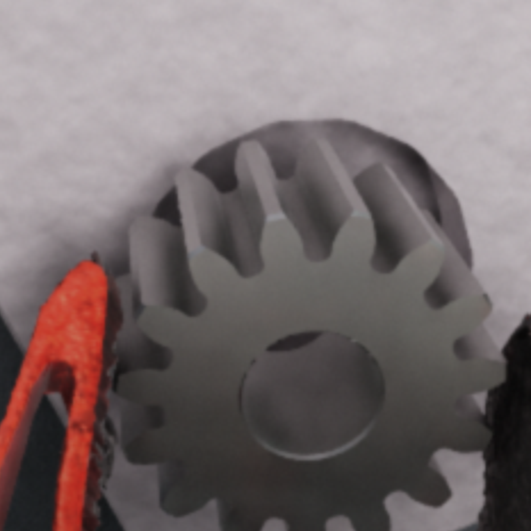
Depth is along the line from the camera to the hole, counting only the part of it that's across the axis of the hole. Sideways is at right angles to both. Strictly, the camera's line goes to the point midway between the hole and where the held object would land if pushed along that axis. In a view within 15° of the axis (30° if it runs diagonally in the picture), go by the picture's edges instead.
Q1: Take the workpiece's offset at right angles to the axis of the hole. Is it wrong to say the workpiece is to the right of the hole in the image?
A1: Yes

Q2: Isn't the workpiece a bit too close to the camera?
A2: Yes

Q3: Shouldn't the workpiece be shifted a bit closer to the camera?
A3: No

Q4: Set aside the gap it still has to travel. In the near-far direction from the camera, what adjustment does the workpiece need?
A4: Move it farther from the camera.
